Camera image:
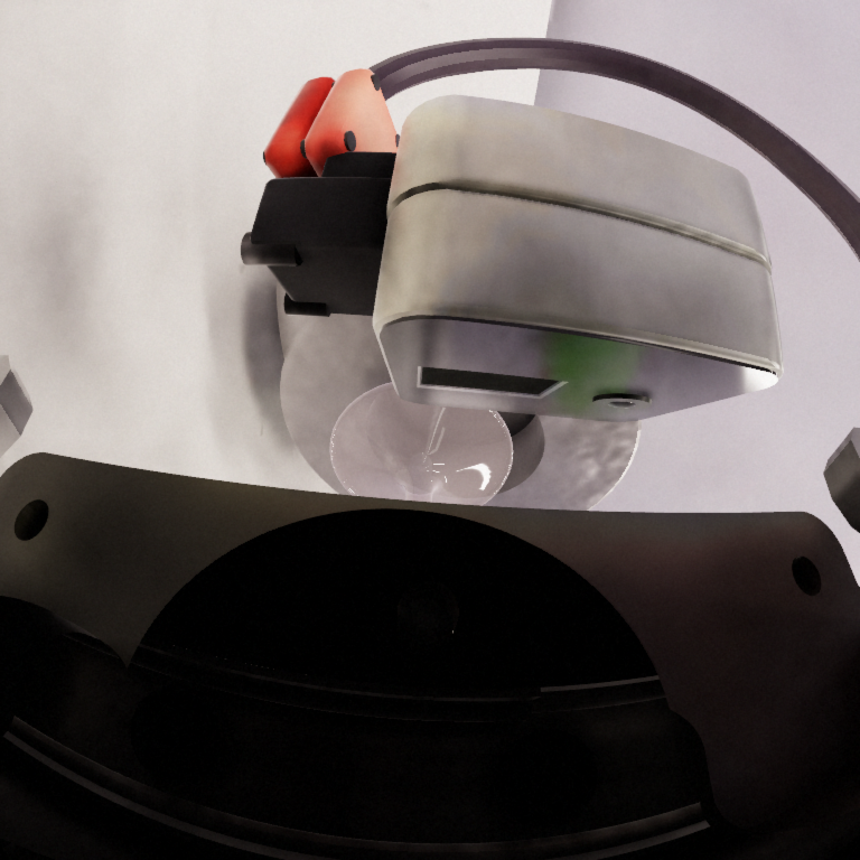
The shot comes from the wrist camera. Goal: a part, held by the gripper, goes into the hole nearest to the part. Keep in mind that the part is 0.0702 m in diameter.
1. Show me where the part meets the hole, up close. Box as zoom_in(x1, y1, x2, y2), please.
zoom_in(290, 240, 710, 660)
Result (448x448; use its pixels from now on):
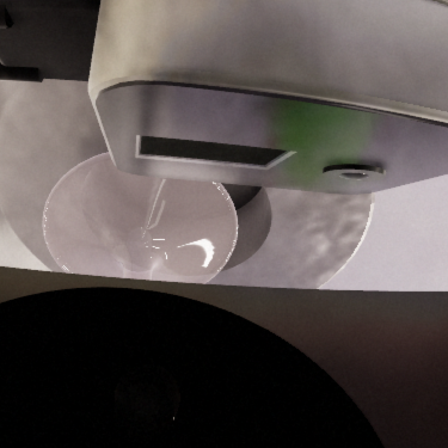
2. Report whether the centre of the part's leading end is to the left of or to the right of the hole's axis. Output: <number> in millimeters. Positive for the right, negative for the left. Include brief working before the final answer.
Leading end at (139, 231), hole at (174, 217)
Gap along the axis ≈ 8.8 mm
Pushed straight in, it lands at (144, 213)
Its miss has a component of 30.5 px to the left
Scale that way ≈ 2.69 px/mm
Offset = 30.5 / 2.69 = 11.3 mm
=> -11.3
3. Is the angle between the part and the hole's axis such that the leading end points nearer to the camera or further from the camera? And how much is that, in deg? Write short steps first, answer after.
If it were straight, the part would be seen about 49° from end-on
It's seen about 41° from end-on
Its rear end leans 49 - 41 = 8° nearer to the camera, so its leading end points further from the camera
=> 8° further
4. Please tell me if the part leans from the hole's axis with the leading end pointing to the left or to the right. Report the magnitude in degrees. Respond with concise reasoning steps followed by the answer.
Leading end at (139, 231)
10 mm back along its center line: (138, 249)
If it were straight, that would be at (134, 252)
The difference has a component of 3.7 px to the right
At about 2.9 px/mm, that's 3.7 / 2.9 = 1.3 mm
Its rear end leans asin(1.3 / 10) = 7° that way, so its leading end points to the left
=> 7° left
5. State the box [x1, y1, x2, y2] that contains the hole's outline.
[81, 138, 271, 275]
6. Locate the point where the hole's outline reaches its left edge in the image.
(80, 197)
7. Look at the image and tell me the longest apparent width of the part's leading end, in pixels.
193
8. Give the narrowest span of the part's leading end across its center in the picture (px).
148
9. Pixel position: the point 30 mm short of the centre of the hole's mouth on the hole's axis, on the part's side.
(162, 282)
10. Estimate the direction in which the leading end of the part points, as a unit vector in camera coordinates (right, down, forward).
[0.02, -0.60, 0.80]
